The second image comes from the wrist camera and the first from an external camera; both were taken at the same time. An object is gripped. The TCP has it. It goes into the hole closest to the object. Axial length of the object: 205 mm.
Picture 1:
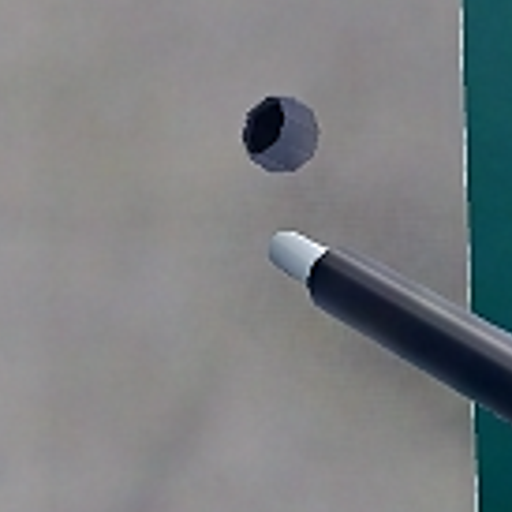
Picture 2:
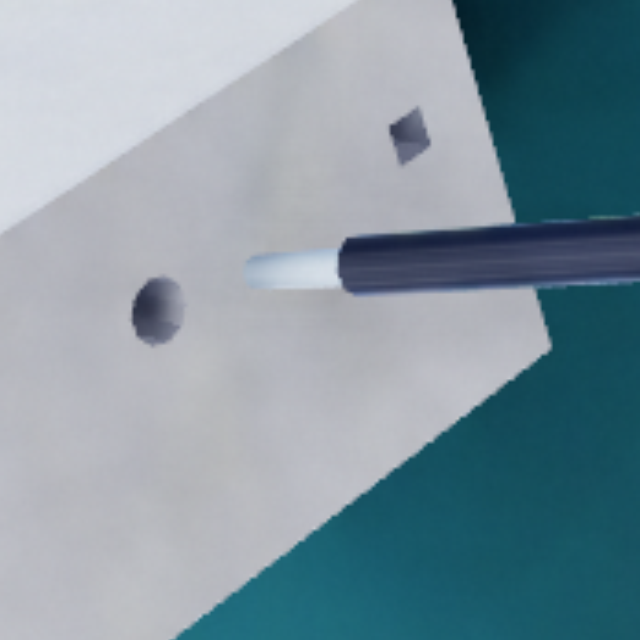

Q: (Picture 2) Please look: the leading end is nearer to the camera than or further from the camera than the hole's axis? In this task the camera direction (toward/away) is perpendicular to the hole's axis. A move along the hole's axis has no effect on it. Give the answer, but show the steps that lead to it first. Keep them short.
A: Leading end at (255, 272), hole at (158, 311)
Gap along the axis ≈ 2.6 mm
Pushed straight in, it lands at (230, 267)
Its miss has a component of 60.7 px further from the camera
Scale that way ≈ 10.87 px/mm
Offset = 60.7 / 10.87 = 5.6 mm
Answer: further
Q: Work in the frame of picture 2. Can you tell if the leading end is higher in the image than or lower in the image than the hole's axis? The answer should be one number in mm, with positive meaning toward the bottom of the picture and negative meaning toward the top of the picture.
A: -3.9
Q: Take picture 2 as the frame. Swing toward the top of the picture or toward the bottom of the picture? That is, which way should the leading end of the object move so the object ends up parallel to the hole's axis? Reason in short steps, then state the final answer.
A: Leading end at (255, 272)
30 mm back along its center line: (583, 251)
If it were straight, that would be at (580, 338)
The difference has a component of 85.5 px toward the top of the picture
At about 16.0 px/mm, that's 85.5 / 16.0 = 5.3 mm
Its back end leans asin(5.3 / 30) = 10° that way, so its leading end points toward the bottom of the picture
Answer: up
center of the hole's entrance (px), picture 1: (281, 134)
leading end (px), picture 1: (285, 249)
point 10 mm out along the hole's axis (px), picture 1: (308, 147)
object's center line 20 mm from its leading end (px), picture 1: (399, 315)
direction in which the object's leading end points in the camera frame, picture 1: [-0.26, -0.07, 0.96]
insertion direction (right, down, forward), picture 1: [-0.10, 0.01, 1.00]
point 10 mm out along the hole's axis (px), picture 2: (258, 333)
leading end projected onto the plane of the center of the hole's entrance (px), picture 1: (278, 245)
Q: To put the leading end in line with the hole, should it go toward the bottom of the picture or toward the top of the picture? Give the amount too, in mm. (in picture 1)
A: 6.8 mm up
